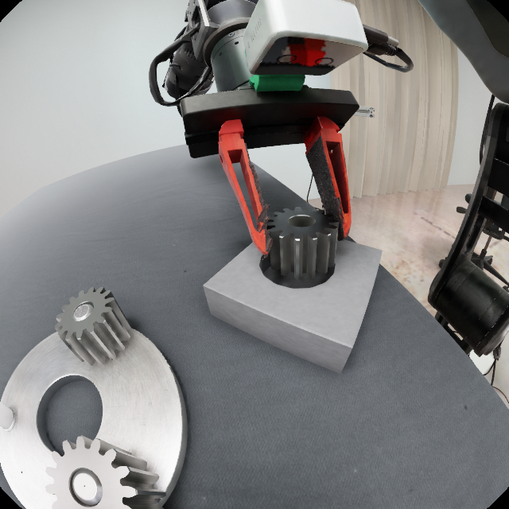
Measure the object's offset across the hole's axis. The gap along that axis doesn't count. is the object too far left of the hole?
no

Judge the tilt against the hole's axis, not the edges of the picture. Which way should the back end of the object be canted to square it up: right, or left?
It should be canted right.

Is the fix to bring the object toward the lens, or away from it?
Toward the lens, 2.7 mm.

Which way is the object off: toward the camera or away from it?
Away from the camera, 2.7 mm.

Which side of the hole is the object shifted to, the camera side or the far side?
The far side, 2.7 mm.
